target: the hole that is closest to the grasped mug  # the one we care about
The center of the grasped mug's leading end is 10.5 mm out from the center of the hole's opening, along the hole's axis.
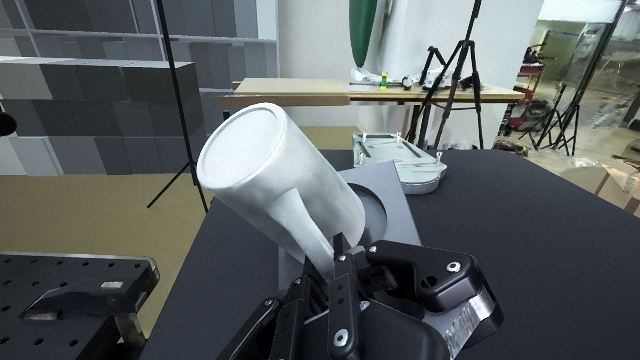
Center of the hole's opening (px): (342, 218)
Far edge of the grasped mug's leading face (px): (313, 191)
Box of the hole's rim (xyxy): [299, 182, 387, 262]
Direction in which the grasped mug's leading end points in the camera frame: [0.44, 0.52, 0.73]
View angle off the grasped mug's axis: 35.8 deg
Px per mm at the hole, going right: 1.0
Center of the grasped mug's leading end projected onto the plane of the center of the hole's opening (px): (326, 228)
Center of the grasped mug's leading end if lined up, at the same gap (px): (340, 214)
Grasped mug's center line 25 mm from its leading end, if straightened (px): (318, 210)
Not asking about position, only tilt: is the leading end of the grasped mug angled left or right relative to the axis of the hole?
Right
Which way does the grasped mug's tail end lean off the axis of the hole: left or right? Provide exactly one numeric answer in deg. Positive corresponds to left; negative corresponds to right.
13.0
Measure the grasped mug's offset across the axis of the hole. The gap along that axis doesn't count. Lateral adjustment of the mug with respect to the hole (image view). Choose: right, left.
Right
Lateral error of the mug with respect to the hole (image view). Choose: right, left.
Left
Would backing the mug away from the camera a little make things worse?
No
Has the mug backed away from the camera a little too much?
No
